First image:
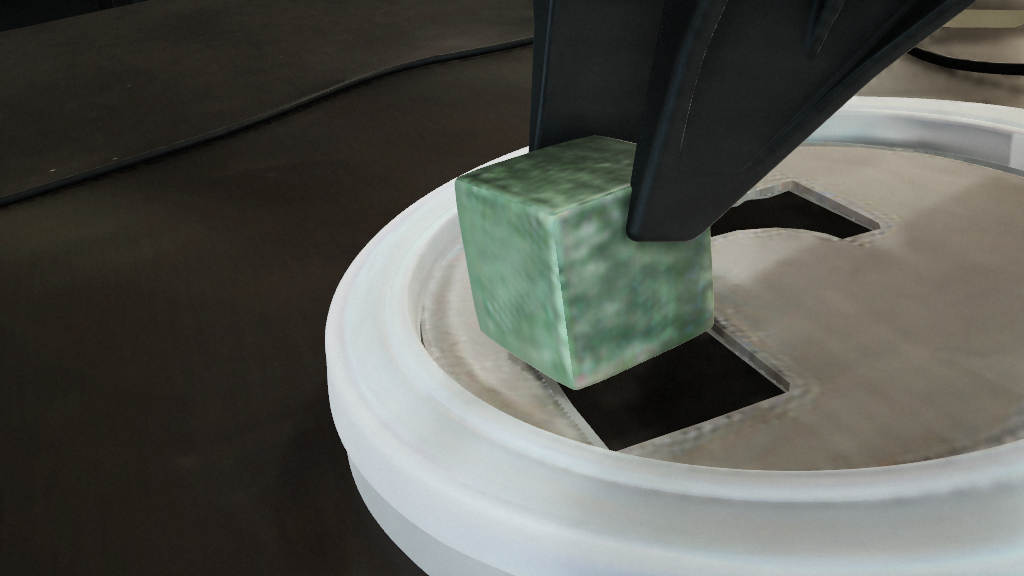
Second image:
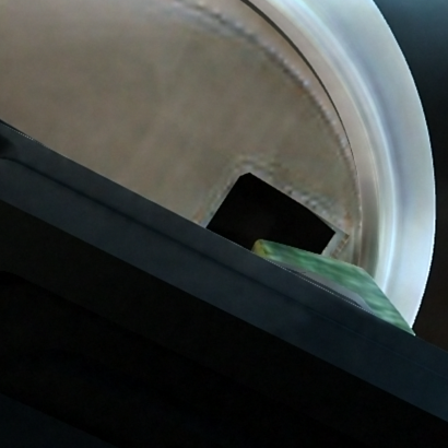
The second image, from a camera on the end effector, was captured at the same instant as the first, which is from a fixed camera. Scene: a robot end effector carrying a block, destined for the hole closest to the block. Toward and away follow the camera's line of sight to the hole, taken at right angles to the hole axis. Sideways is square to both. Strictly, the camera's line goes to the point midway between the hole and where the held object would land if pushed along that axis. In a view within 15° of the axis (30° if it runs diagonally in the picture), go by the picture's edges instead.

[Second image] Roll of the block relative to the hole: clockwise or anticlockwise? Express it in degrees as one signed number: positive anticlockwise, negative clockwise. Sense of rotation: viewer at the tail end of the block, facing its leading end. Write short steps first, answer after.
Across its leading end, its midline runs from (263, 355) to (312, 250)
Matched to the hole, that would run from (252, 352) to (323, 255)
So it's rolled about 13° anticlockwise
Answer: +13
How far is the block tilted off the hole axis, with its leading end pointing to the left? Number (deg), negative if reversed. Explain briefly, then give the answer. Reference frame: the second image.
Leading end at (287, 304)
10 mm back along its center line: (299, 328)
If it were straight, that would be at (301, 327)
The difference has a component of 2.7 px to the left
At about 4.49 px/mm, that's 2.7 / 4.49 = 0.6 mm
Its tail end leans asin(0.6 / 10) = 3° that way, so its leading end points to the right
Answer: -3
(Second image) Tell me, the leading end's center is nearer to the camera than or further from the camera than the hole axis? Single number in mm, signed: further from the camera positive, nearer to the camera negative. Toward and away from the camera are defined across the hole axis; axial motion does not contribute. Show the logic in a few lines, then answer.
The second image: leading end at (287, 304), hole at (259, 264)
The first image: leading end at (593, 332), hole at (648, 368)
Let g be the gap along the axis, d the offset away from the second image's camera, and s the offset to the right in the second image
s ≈ 0.6 mm
In the second image it looks 11.7 mm out along the axis: 0.52 g + 0.85 d = 11.7
In the first image it looks 6.9 mm out along the axis: 0.84 g + 0.02 d - 0.55 s = 6.9
Solving: g = 8.4 mm, d = 8.6 mm
Answer: +8.6
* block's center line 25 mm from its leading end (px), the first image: (577, 193)
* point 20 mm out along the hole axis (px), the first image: (638, 266)
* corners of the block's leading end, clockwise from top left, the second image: (255, 234), (365, 265), (315, 366), (207, 344)
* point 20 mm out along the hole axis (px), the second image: (284, 305)
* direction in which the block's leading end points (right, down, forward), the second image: [-0.25, -0.35, 0.90]
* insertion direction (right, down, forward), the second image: [-0.30, -0.33, 0.90]
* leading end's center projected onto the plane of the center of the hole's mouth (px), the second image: (276, 287)
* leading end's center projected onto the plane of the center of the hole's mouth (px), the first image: (599, 373)
